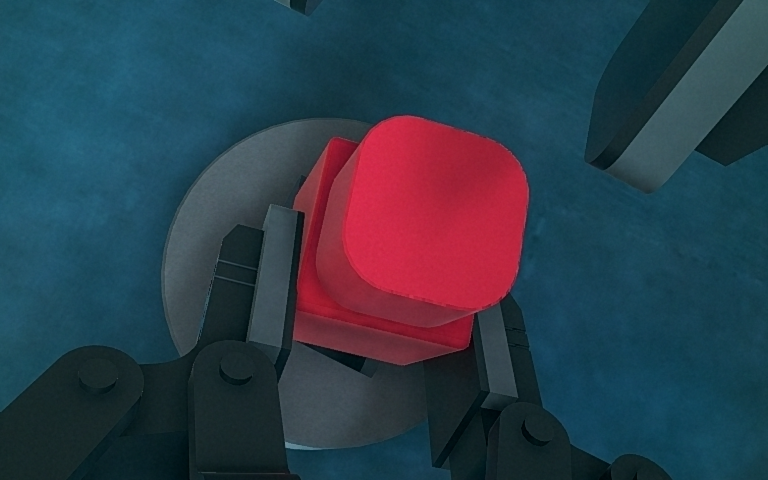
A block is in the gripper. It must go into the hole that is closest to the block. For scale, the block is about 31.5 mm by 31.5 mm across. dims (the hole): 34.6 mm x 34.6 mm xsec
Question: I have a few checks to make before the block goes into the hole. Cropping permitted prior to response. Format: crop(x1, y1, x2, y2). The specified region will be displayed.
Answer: crop(150, 60, 560, 470)
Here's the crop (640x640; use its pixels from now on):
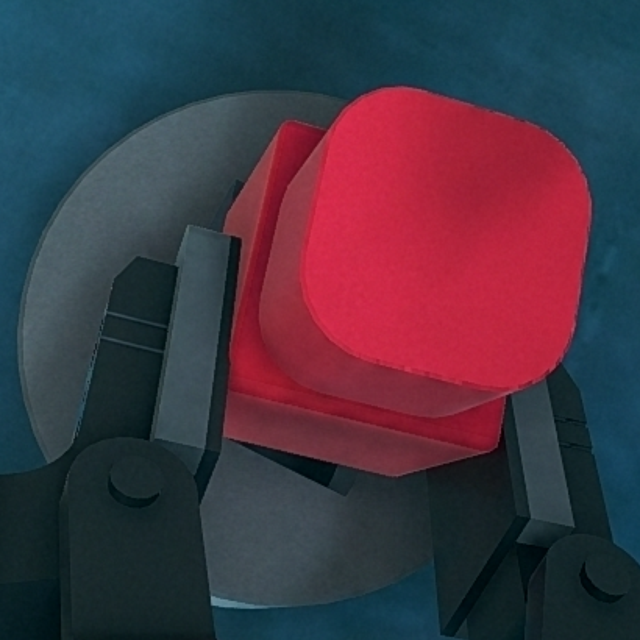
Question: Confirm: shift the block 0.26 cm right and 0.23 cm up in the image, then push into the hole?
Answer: No. That move goes the wrong way. Swing the block's rear end 5 degrees left, pivoting on its bottom. Twist it 14 degrees clockwise, as seen from its rear end. Shift the block 0.26 cm left and 0.23 cm up in the image. Then slide it straight in.
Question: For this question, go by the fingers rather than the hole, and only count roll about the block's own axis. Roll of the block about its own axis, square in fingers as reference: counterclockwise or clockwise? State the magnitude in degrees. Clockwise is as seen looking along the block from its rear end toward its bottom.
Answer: clockwise, 1 degree
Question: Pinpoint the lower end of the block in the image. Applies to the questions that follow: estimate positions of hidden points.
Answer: (313, 342)
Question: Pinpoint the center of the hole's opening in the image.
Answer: (289, 334)
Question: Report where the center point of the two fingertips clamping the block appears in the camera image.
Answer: (337, 353)
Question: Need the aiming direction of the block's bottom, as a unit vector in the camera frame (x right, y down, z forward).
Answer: [-0.27, 0.22, 0.94]
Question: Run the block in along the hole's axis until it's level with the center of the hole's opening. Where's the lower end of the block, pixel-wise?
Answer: (307, 350)
